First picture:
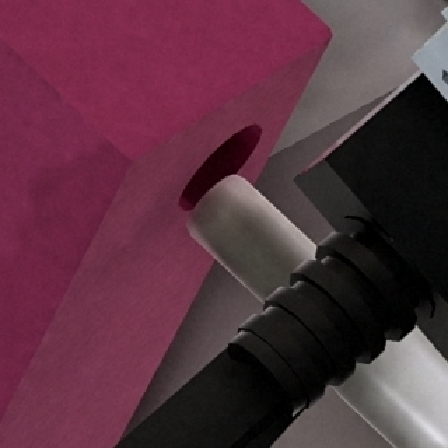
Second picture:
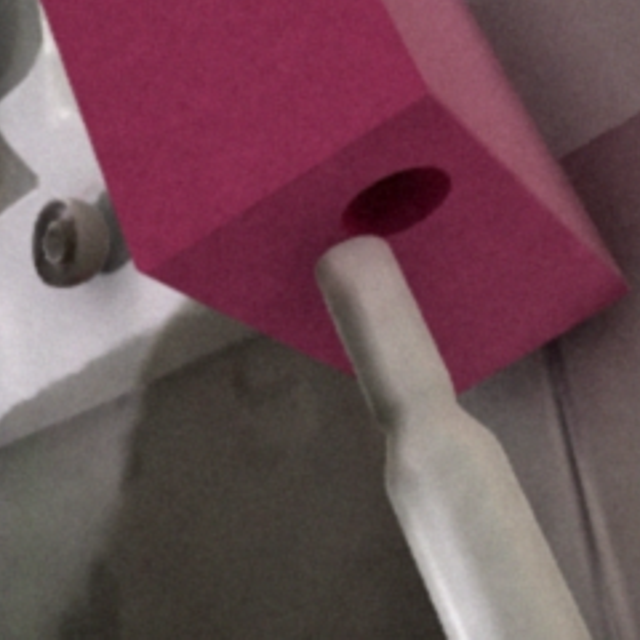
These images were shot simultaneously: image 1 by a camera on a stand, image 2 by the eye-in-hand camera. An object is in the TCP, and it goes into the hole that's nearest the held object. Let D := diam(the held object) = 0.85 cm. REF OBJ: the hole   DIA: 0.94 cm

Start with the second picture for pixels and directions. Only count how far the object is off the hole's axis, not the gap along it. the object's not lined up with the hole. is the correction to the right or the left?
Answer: to the right
